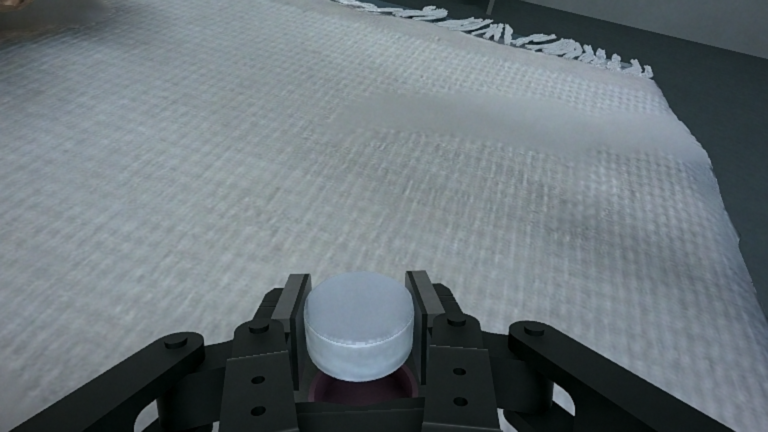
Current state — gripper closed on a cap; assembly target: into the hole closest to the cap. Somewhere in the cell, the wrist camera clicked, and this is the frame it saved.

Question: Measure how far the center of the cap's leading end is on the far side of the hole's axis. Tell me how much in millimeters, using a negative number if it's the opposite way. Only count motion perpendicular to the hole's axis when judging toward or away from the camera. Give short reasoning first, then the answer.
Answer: Leading end at (360, 341), hole at (363, 391)
Gap along the axis ≈ 27.3 mm
Pushed straight in, it lands at (363, 397)
Its miss has a component of 5.9 px toward the camera
Scale that way ≈ 2.29 px/mm
Offset = 5.9 / 2.29 = 2.6 mm
So: -2.6

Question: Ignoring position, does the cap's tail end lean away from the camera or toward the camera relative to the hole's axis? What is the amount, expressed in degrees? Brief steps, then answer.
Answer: Leading end at (360, 341)
10 mm back along its center line: (359, 318)
If it were straight, that would be at (358, 317)
The difference has a component of 0.5 px toward the camera
At about 2.13 px/mm, that's 0.5 / 2.13 = 0.2 mm
Its tail end leans asin(0.2 / 10) = 1° that way, so its leading end points away from the camera
So: toward, 1 degree

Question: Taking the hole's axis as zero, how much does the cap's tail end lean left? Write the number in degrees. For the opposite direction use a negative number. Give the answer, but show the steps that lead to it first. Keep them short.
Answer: Leading end at (360, 341)
10 mm back along its center line: (359, 318)
If it were straight, that would be at (358, 317)
The difference has a component of 0.9 px right
At about 3.14 px/mm, that's 0.9 / 3.14 = 0.3 mm
Its tail end leans asin(0.3 / 10) = 2° that way, so its leading end points left
So: -2
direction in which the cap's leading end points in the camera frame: [-0.01, 0.87, 0.50]
